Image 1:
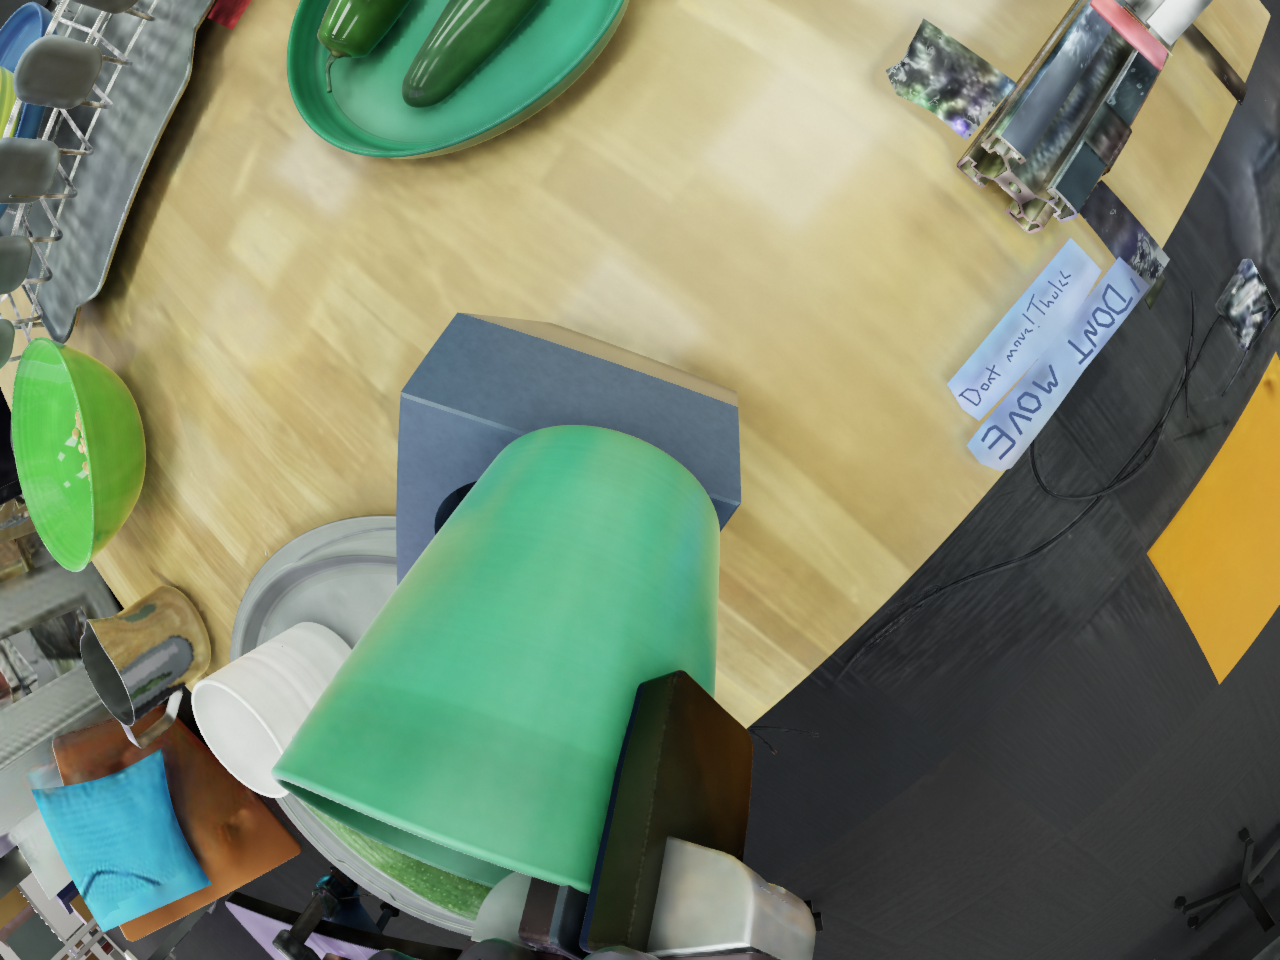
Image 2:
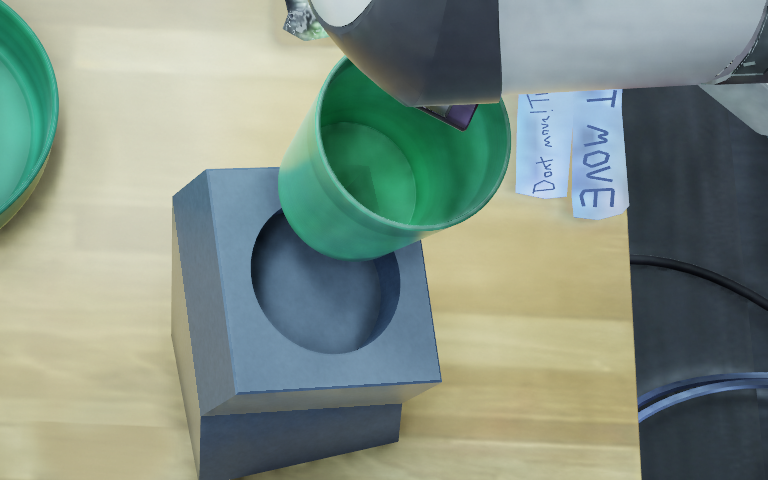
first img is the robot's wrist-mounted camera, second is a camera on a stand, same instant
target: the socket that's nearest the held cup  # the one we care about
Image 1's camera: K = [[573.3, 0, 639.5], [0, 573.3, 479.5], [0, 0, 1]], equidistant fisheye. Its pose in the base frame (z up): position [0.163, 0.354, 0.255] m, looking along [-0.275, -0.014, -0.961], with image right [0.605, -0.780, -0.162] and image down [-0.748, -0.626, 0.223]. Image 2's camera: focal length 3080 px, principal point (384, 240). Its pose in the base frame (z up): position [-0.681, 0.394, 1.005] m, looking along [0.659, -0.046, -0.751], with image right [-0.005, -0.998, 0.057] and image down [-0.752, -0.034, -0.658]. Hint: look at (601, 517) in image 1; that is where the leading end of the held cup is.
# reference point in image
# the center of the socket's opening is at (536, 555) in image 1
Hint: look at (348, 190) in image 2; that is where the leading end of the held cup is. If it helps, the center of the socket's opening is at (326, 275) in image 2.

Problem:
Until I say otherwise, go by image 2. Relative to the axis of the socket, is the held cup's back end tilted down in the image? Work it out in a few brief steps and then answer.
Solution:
Leading end at (348, 190)
50 mm back along its center line: (386, 155)
If it were straight, that would be at (400, 153)
The difference has a component of 3.7 px down in the image
At about 2.57 px/mm, that's 3.7 / 2.57 = 1.4 mm
Its back end leans asin(1.4 / 50) = 2° that way, so its leading end points up in the image
=> yes
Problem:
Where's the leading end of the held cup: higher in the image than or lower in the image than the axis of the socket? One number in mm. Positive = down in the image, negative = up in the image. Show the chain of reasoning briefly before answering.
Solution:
Leading end at (348, 190), socket at (326, 275)
Gap along the axis ≈ 6.4 mm
Pushed straight in, it lands at (342, 195)
Its miss has a component of 82.2 px up in the image
Scale that way ≈ 2.5 px/mm
Offset = 82.2 / 2.5 = 32.9 mm
=> -32.9
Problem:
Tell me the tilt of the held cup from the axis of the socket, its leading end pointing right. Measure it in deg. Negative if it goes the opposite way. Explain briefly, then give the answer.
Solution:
Leading end at (348, 190)
50 mm back along its center line: (386, 155)
If it were straight, that would be at (400, 153)
The difference has a component of 13.2 px left
At about 2.5 px/mm, that's 13.2 / 2.5 = 5.3 mm
Its back end leans asin(5.3 / 50) = 6° that way, so its leading end points right
=> 6
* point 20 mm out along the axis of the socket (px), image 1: (520, 613)
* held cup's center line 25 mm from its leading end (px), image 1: (571, 600)
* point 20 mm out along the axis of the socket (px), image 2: (346, 262)
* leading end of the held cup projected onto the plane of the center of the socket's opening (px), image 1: (605, 497)
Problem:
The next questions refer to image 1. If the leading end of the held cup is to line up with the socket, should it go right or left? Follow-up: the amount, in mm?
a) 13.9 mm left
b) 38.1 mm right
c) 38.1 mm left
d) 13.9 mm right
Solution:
a
